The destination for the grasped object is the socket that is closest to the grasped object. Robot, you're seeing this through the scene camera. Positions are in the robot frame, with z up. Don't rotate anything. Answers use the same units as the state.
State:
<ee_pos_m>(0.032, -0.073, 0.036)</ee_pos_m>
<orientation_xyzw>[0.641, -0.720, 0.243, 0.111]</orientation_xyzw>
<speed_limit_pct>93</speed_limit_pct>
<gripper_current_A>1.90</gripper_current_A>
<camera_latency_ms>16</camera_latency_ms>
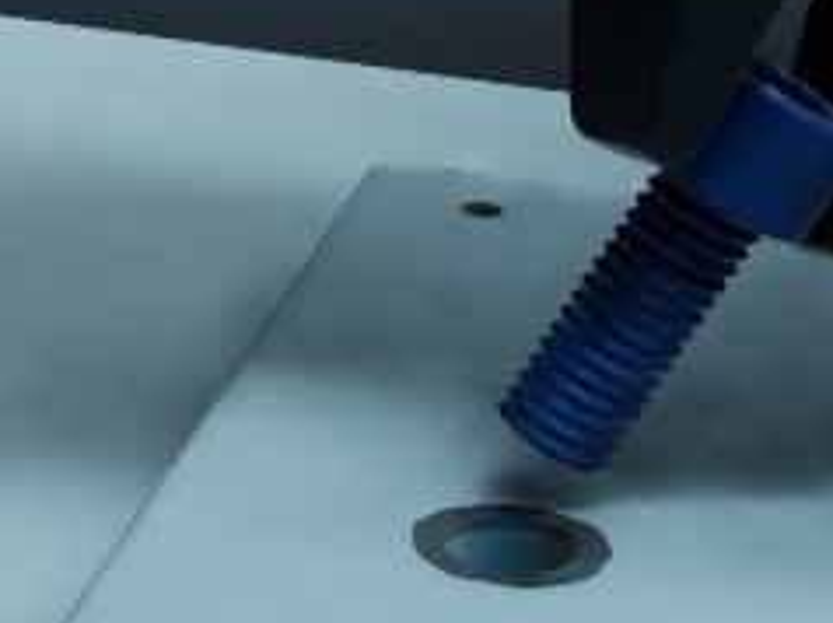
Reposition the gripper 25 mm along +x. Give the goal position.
(0.057, -0.073, 0.036)

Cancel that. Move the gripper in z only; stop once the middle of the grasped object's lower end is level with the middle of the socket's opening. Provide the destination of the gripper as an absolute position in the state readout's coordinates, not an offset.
(0.032, -0.073, 0.032)
